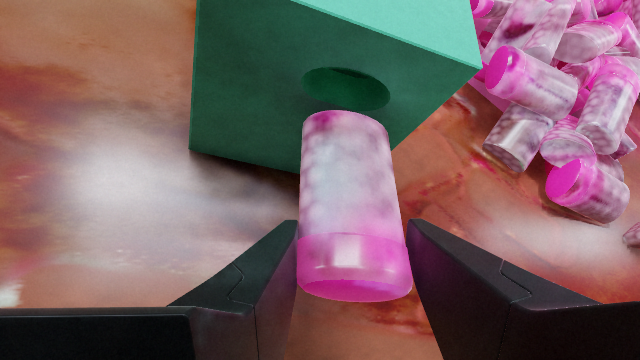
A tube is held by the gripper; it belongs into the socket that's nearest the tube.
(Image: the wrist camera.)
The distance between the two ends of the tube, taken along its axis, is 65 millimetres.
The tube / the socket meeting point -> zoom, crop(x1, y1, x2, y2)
crop(180, 0, 530, 350)
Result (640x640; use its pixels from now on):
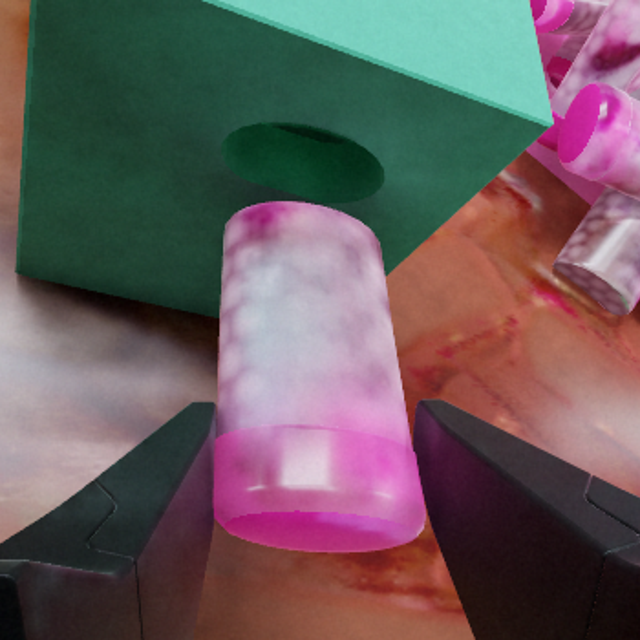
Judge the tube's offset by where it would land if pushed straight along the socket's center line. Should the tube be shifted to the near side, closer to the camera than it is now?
Yes
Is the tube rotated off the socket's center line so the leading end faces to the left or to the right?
left
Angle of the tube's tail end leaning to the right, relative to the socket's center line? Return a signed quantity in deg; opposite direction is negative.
+3.9
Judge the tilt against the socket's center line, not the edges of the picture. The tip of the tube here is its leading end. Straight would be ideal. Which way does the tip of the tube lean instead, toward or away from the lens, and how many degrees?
Away from the lens, 6.5°
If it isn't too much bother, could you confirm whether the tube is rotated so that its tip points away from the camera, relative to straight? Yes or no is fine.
Yes
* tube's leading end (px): (306, 235)
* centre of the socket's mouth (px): (306, 163)
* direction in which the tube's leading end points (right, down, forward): [0.00, -0.84, 0.55]
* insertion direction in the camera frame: [0.06, -0.89, 0.45]
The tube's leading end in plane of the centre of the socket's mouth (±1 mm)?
no
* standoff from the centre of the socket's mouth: 0.012 m
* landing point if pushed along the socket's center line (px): (307, 191)
